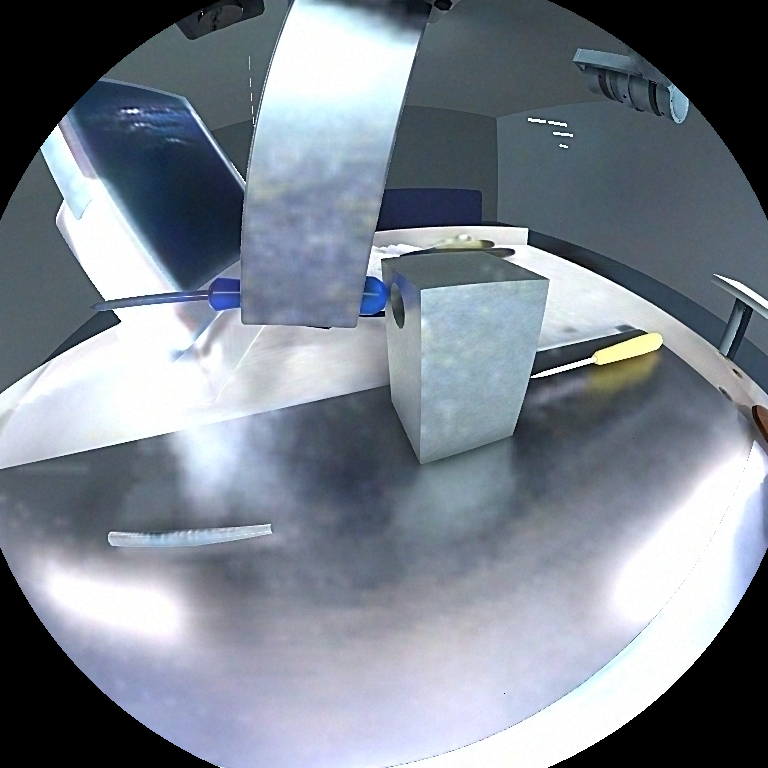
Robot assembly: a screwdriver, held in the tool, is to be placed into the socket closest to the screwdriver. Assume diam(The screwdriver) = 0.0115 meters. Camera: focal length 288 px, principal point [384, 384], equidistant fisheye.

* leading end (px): [383, 296]
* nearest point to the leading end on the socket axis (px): [392, 306]
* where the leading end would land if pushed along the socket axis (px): [387, 295]
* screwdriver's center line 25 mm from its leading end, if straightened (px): [298, 312]
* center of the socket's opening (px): [397, 306]
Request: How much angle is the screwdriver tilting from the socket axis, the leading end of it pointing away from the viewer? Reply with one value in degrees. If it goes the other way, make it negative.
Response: 4.5
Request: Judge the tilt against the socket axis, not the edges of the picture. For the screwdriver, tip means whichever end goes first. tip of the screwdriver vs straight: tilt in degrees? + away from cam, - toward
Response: +4.5°
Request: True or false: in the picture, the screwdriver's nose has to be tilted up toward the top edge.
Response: True
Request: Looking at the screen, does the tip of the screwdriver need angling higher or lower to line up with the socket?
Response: Higher
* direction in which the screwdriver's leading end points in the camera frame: [0.96, -0.02, 0.29]
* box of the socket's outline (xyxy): [390, 282, 404, 328]
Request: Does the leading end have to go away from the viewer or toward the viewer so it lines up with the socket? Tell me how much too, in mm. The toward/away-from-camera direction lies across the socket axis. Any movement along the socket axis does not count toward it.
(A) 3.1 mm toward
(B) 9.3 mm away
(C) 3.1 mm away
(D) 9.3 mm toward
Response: D
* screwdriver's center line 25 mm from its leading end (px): [297, 293]
